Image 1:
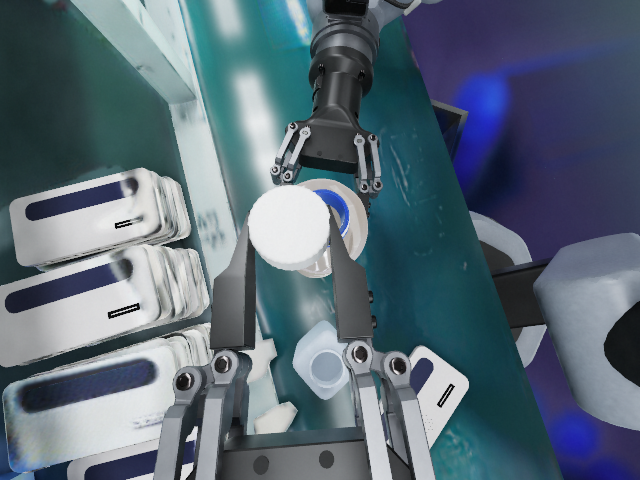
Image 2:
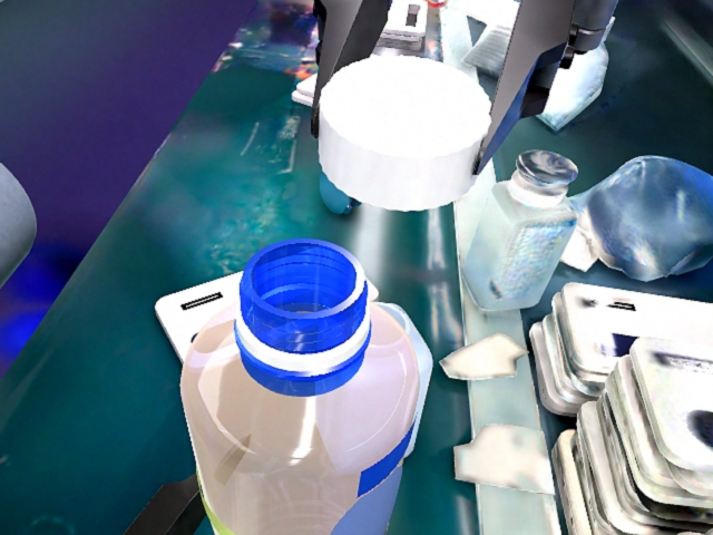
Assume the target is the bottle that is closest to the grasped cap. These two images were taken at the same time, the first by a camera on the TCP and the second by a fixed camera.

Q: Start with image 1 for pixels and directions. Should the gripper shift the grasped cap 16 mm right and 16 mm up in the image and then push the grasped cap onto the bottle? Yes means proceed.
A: No. Swing the grasped cap's top 8° down in the image, pivoting on its lower end. Then make that move, and slide it straight on.
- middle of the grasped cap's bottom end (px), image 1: (292, 232)
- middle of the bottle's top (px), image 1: (322, 213)
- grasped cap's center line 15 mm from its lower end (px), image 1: (289, 222)
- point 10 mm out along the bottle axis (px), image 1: (323, 209)
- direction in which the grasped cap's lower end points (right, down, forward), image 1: [0.00, 0.28, 0.96]
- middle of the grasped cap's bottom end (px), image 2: (399, 156)
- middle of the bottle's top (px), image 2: (304, 275)
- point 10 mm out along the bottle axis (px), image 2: (305, 243)
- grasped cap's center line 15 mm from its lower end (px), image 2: (406, 99)
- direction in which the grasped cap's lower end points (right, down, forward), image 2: [-0.05, 0.66, 0.75]
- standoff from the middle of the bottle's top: 29 mm
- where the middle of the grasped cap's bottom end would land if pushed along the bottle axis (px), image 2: (385, 256)
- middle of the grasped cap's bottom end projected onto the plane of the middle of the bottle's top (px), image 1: (295, 241)
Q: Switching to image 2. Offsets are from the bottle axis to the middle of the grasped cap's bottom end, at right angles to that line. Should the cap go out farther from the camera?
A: No
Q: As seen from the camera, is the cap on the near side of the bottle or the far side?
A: far
